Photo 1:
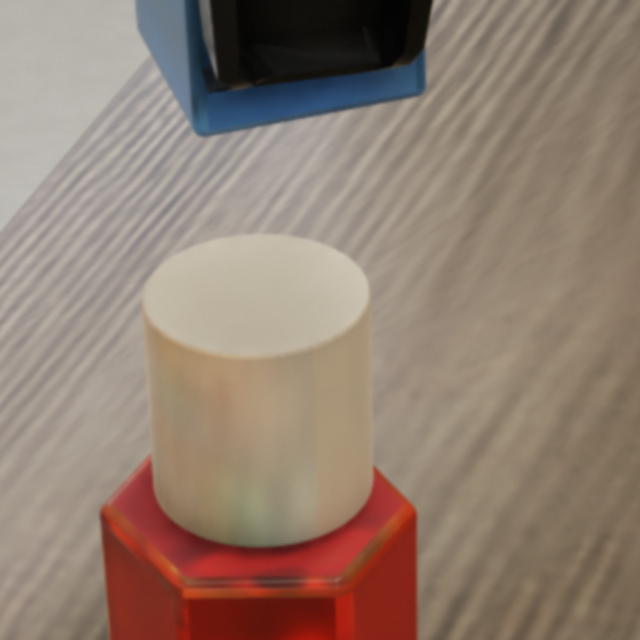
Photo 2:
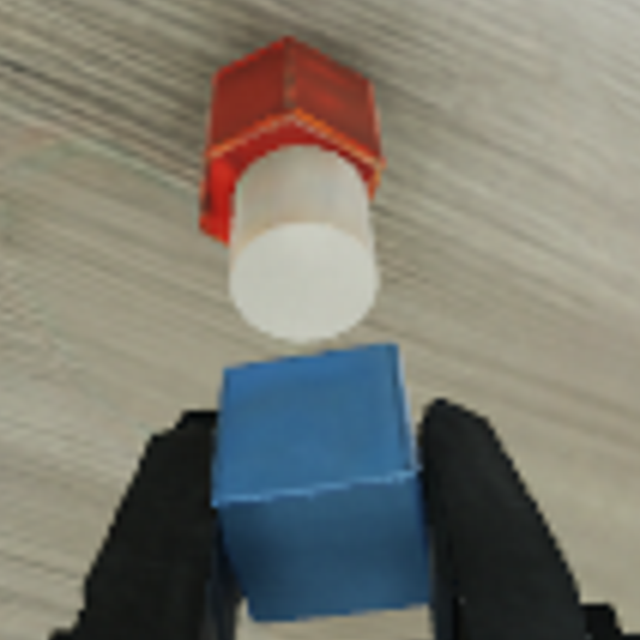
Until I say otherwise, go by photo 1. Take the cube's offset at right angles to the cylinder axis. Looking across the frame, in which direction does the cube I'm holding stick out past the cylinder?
To the right.
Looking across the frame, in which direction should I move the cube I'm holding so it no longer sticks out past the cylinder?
To the left.
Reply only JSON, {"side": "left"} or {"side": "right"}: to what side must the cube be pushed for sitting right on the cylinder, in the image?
{"side": "left"}
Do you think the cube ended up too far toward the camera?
No
